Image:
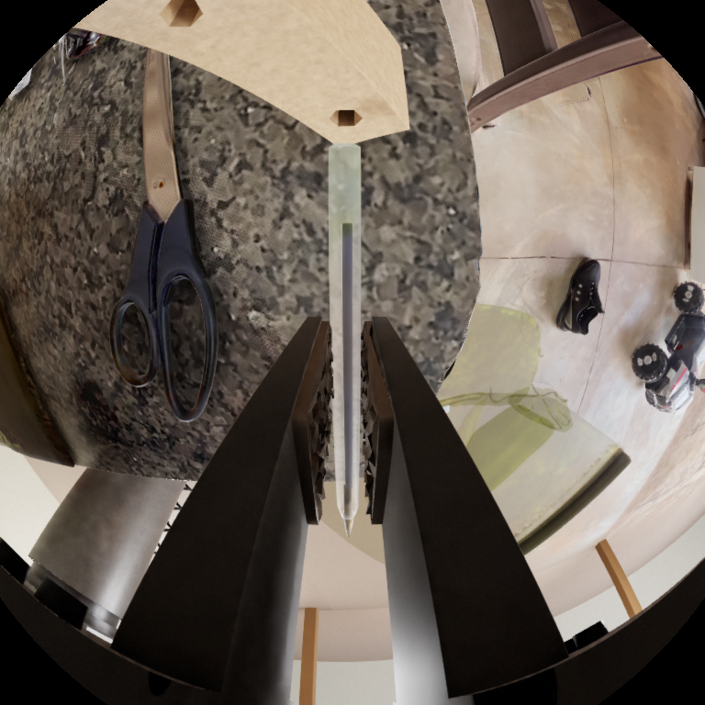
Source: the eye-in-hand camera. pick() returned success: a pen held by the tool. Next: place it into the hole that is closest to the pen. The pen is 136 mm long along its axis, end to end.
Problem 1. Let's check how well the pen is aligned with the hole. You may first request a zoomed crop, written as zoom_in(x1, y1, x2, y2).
zoom_in(270, 50, 500, 280)
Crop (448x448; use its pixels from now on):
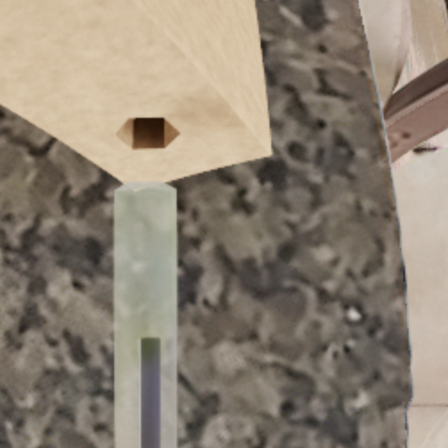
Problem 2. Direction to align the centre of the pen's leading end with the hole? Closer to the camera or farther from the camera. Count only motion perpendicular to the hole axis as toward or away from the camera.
farther
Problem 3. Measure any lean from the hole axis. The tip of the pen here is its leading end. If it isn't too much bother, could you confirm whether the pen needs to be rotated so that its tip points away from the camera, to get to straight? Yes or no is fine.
Yes
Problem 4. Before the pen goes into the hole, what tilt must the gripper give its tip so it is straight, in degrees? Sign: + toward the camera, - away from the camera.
-11°
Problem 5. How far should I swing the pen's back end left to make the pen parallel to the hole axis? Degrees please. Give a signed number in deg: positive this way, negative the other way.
0
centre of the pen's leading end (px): [145, 188]
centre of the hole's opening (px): [147, 133]
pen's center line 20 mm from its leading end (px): [145, 333]
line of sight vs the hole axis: 53°
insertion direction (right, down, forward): [0.00, -0.99, -0.15]
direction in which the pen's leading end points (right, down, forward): [0.00, -0.94, -0.34]
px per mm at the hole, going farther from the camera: 3.8
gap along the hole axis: 12 mm
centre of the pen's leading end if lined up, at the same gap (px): [147, 202]
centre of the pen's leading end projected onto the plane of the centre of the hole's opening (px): [145, 118]
